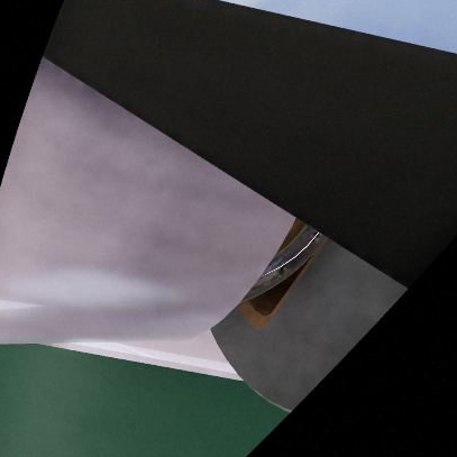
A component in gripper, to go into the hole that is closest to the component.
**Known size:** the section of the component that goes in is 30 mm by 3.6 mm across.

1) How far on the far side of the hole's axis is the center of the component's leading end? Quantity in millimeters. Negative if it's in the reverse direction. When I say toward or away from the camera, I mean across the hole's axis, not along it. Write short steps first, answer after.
Leading end at (325, 229), hole at (307, 225)
Gap along the axis ≈ 0.6 mm
Pushed straight in, it lands at (328, 230)
Its miss has a component of 20.6 px toward the camera
Scale that way ≈ 5.08 px/mm
Offset = 20.6 / 5.08 = 4.1 mm
Answer: -4.1
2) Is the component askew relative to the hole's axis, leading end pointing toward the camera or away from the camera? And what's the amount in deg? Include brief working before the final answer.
Leading end at (325, 229)
50 mm back along its center line: (47, 190)
If it were straight, that would be at (29, 191)
The difference has a component of 17.0 px toward the camera
At about 4.58 px/mm, that's 17.0 / 4.58 = 3.7 mm
Its tail end leans asin(3.7 / 50) = 4° that way, so its leading end points away from the camera
Answer: Away, 4°
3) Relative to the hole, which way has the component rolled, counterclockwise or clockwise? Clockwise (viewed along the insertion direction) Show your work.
Across its leading end, its midline runs from (302, 262) to (349, 196)
Matched to the hole, that would run from (301, 261) to (349, 197)
So it's rolled about 2° counterclockwise
Answer: Counterclockwise
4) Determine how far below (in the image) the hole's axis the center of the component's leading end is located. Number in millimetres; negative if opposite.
0.3
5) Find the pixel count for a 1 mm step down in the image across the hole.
6.5
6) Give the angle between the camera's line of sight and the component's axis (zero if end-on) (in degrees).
36°
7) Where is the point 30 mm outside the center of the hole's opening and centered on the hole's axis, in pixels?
(155, 205)
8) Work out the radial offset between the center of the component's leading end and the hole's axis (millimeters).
4.1 mm
